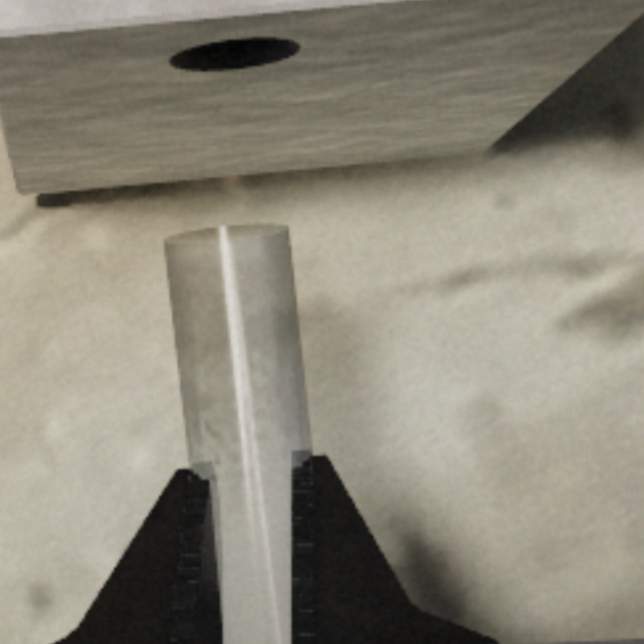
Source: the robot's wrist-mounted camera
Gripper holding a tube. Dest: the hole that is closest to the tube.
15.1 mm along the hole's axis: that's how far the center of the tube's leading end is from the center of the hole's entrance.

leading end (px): (225, 234)
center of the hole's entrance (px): (234, 55)
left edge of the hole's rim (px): (168, 62)
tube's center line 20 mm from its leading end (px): (252, 472)
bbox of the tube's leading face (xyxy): [163, 223, 288, 244]
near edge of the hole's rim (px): (233, 39)
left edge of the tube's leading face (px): (162, 241)
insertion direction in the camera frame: [-0.09, -0.97, 0.20]
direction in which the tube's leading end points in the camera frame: [-0.10, -0.97, 0.20]
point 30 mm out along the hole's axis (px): (274, 406)
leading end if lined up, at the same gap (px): (254, 228)

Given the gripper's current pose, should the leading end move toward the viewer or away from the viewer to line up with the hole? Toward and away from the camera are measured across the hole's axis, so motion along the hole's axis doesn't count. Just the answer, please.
toward

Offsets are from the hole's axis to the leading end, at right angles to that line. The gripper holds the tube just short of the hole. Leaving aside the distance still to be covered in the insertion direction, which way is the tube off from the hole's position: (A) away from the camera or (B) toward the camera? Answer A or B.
A

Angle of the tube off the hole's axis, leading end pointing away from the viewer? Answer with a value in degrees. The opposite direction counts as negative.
0
